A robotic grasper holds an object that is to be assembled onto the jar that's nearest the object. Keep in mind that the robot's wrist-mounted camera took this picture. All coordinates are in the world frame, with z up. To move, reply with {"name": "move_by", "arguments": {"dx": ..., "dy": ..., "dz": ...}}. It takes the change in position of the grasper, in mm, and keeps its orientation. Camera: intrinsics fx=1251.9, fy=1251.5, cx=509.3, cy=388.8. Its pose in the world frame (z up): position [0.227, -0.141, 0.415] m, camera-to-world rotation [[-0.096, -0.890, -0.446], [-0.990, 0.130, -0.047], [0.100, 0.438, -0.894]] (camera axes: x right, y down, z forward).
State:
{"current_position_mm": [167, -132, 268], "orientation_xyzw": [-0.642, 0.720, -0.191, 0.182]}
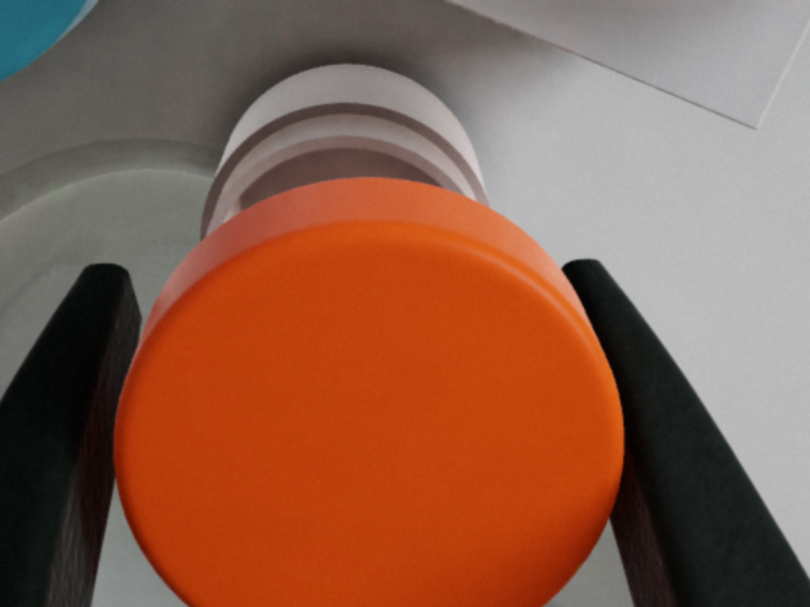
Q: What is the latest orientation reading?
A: [-0.642, 0.720, -0.191, 0.182]
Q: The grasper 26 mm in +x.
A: {"name": "move_by", "arguments": {"dx": 26, "dy": 0, "dz": 0}}
